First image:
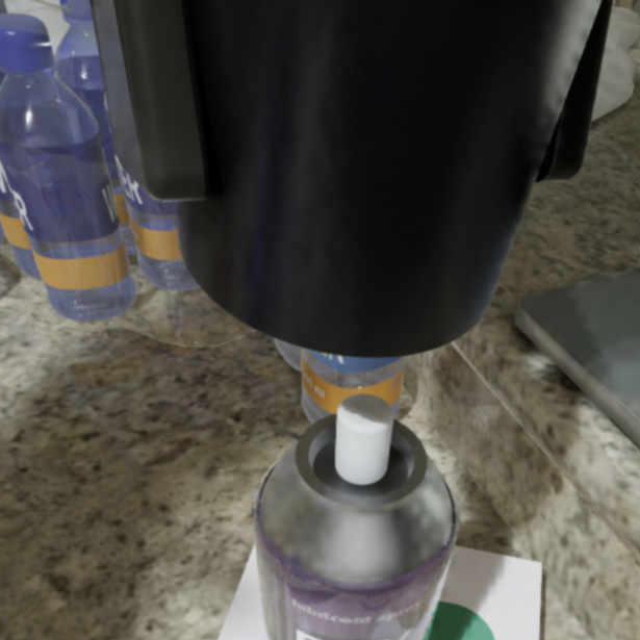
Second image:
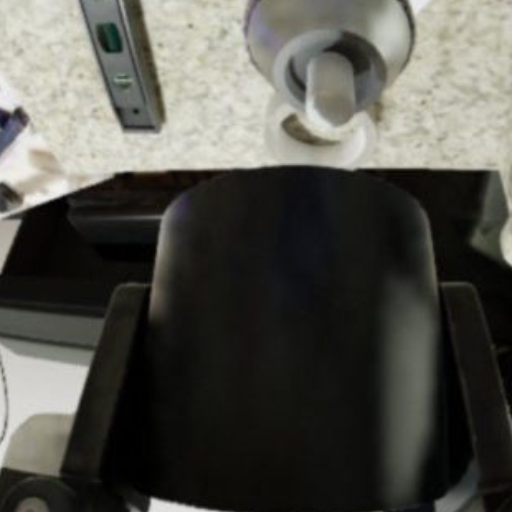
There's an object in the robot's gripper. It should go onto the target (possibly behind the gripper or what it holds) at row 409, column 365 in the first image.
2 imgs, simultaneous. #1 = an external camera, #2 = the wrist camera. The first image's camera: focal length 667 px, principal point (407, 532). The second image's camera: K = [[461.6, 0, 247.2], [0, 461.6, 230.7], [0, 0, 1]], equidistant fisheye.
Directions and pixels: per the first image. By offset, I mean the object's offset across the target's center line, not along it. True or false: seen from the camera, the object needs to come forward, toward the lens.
False

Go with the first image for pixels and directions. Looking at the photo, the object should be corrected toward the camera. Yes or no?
No

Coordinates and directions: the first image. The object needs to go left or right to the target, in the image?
Right

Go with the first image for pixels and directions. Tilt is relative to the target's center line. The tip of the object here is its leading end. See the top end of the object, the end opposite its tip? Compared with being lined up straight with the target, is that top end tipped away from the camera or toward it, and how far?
Toward the camera, 4 degrees.

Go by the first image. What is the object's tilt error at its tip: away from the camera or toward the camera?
The tip is off by 4° away from the camera.

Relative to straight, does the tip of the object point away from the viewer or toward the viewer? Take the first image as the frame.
away

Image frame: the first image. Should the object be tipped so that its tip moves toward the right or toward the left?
Its tip should move toward the right.
